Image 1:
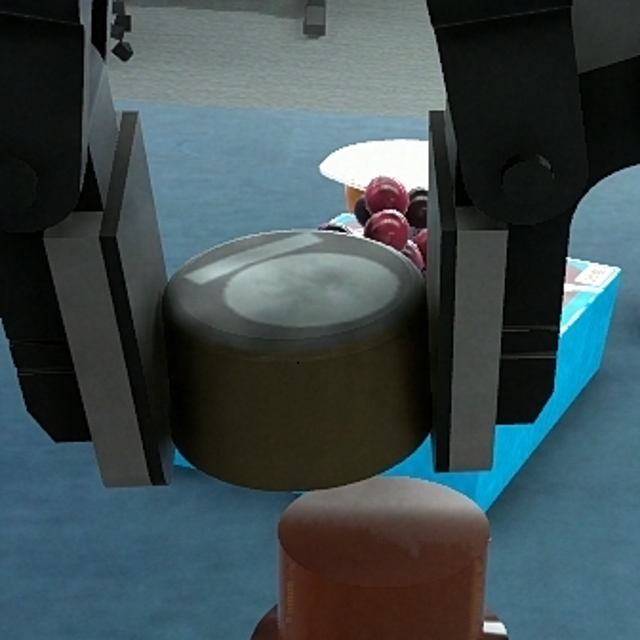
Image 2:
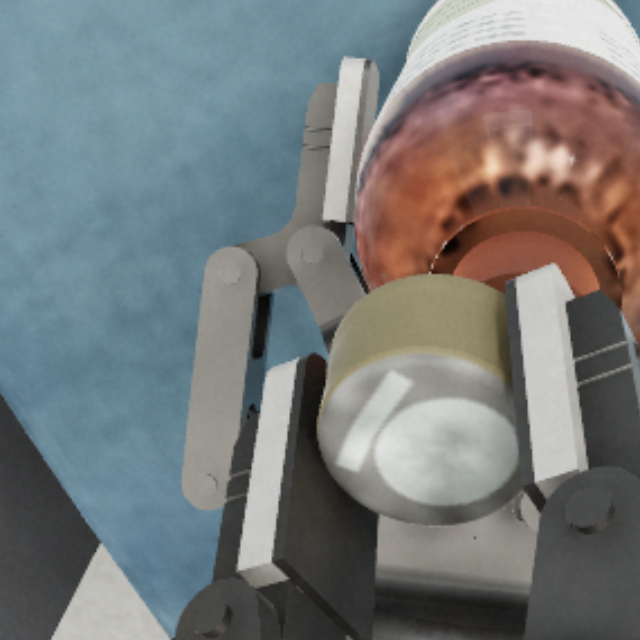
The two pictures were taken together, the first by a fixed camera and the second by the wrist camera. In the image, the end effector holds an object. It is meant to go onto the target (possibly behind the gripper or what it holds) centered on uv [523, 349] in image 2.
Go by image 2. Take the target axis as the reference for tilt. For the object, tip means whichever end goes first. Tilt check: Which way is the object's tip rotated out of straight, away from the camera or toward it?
The tip is rotated 7° toward the camera.

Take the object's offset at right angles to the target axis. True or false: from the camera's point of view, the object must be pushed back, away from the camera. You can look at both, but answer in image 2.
True

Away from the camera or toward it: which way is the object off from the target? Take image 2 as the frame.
toward

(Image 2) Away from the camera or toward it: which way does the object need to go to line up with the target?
away

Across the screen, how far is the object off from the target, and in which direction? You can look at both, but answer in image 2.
12 mm to the left

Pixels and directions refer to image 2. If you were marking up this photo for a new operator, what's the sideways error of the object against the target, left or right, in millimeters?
Left, 12 mm

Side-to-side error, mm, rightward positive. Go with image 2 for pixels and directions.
-12 mm
